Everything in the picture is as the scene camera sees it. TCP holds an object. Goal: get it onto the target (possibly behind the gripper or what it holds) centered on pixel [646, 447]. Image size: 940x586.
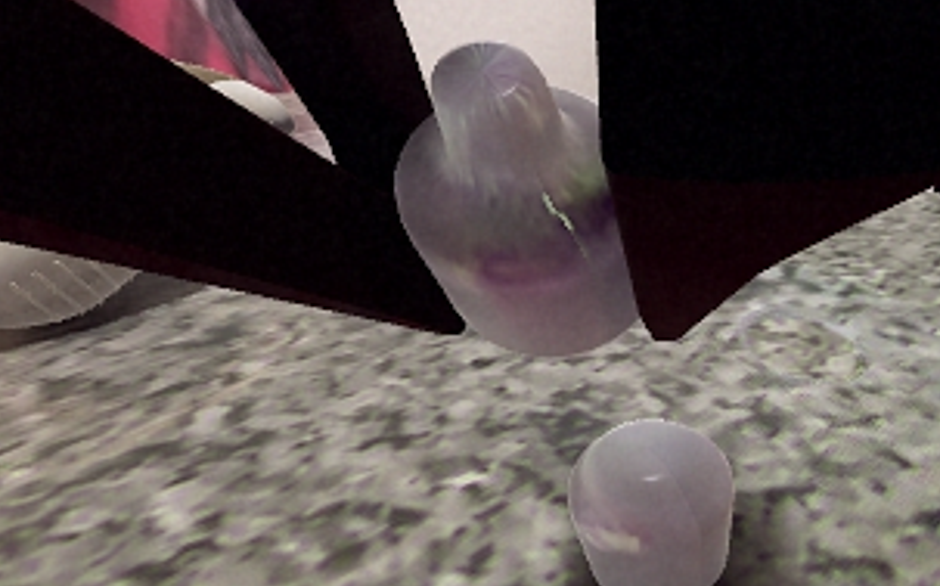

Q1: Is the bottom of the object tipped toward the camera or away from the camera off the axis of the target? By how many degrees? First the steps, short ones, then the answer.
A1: If it were straight, the object would be seen about 68° from end-on
It's seen about 41° from end-on
Its tail end leans 68 - 41 = 27° toward the camera, so its bottom points away from the camera
Answer: Away, 27 degrees

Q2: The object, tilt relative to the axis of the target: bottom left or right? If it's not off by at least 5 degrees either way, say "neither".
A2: neither

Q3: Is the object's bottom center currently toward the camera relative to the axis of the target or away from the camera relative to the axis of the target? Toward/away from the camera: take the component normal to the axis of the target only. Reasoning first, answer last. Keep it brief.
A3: Bottom at (557, 273), target at (646, 447)
Gap along the axis ≈ 31.1 mm
Pushed straight on, it lands at (601, 470)
Its miss has a component of 15.5 px toward the camera
Scale that way ≈ 4.17 px/mm
Offset = 15.5 / 4.17 = 3.7 mm
Answer: Toward

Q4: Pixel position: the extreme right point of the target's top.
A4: (697, 439)

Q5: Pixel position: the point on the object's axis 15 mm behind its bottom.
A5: (511, 148)

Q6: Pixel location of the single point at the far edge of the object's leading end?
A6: (542, 193)

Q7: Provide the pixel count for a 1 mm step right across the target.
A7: 6.1

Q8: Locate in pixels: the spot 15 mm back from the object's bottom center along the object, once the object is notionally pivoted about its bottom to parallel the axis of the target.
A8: (520, 107)

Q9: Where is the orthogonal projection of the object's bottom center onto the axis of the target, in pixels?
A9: (623, 254)
